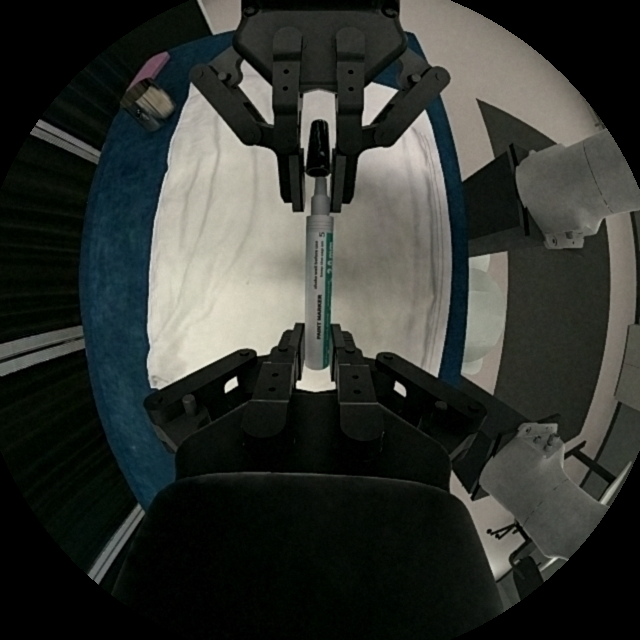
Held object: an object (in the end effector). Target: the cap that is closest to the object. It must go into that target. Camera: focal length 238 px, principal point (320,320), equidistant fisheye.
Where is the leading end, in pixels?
(321,168)

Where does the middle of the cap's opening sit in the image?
(317,172)

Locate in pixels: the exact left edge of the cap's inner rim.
(308,172)

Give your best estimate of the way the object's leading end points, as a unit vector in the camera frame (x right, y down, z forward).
[0.02, -0.96, -0.28]

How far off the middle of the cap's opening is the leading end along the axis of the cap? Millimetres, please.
1.1 mm

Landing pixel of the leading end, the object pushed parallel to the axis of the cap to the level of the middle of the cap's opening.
(321,167)

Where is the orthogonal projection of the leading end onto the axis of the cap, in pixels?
(317,174)

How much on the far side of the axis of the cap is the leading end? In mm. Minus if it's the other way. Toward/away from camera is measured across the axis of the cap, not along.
-7.6

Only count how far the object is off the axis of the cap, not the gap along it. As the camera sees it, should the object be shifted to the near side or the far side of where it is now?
the far side

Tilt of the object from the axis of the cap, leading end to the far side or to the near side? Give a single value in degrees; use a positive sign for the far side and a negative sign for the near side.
-8.7

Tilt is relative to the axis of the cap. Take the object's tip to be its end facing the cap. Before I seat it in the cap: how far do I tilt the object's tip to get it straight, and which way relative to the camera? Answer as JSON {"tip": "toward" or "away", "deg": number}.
{"tip": "away", "deg": 8.7}

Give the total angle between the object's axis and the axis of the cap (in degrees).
8.7

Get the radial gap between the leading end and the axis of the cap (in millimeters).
7.8
